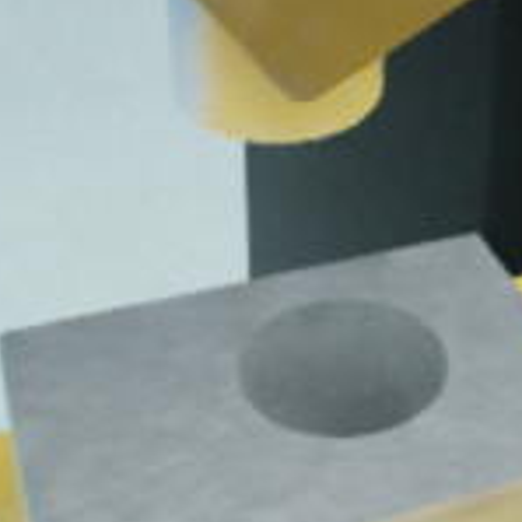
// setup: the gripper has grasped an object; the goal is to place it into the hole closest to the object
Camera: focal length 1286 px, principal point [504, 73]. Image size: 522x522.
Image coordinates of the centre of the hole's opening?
[343, 363]
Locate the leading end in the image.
[278, 91]
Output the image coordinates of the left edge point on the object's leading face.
[172, 92]
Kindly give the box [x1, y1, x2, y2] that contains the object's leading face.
[172, 45, 381, 145]
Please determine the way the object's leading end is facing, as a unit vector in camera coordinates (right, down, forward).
[-0.07, 0.88, 0.47]
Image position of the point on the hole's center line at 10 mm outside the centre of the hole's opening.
[345, 235]
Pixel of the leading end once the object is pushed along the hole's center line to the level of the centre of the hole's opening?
[283, 373]
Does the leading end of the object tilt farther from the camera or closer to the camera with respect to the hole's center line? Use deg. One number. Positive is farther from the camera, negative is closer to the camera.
1
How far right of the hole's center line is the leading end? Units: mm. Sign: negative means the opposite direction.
-3.9
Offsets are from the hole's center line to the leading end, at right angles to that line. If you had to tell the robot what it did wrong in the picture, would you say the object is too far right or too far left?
I'd say it's too far left.
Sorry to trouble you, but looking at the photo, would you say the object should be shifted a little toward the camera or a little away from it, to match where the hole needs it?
away
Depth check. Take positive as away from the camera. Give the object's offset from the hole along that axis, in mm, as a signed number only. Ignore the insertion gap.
-0.7
